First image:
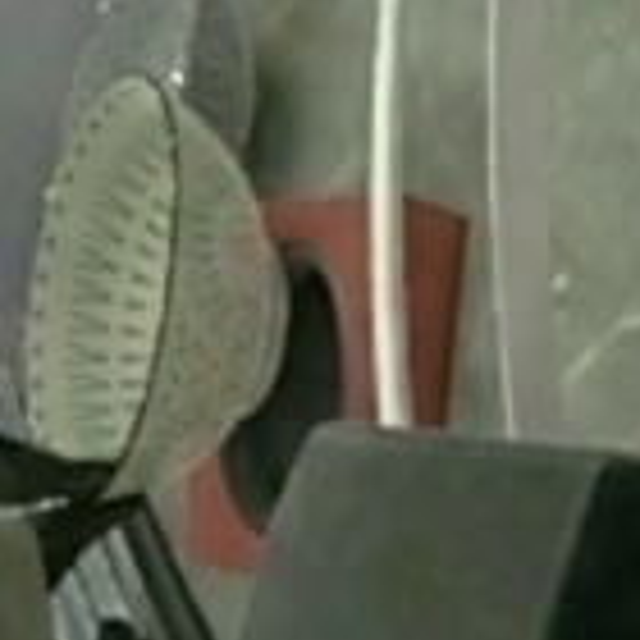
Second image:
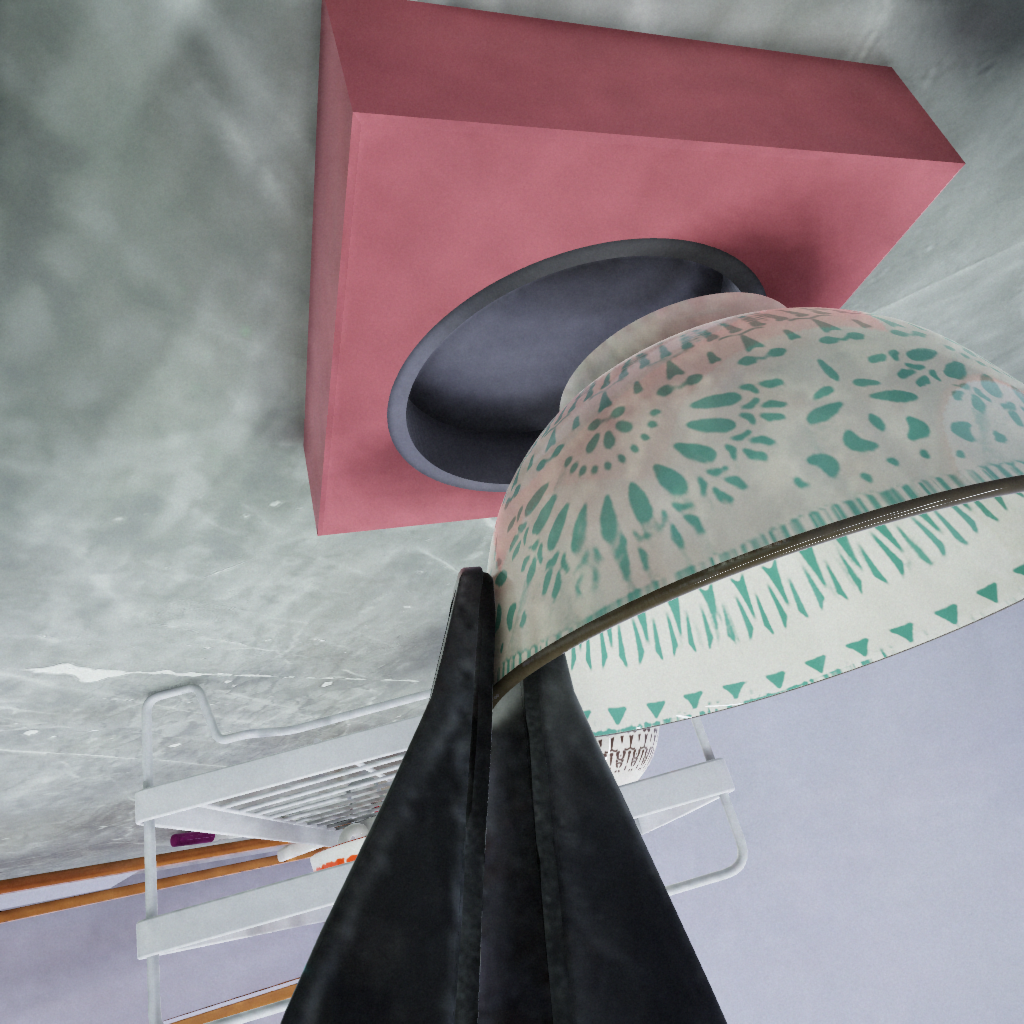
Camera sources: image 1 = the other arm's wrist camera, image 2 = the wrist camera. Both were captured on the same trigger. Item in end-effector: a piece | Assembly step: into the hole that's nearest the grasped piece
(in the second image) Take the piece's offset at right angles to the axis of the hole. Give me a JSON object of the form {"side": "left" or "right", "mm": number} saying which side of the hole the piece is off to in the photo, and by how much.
{"side": "right", "mm": 21}

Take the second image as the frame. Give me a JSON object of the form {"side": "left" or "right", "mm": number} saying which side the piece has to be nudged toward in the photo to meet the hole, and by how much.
{"side": "left", "mm": 21}

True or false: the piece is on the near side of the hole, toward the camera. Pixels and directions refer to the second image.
True
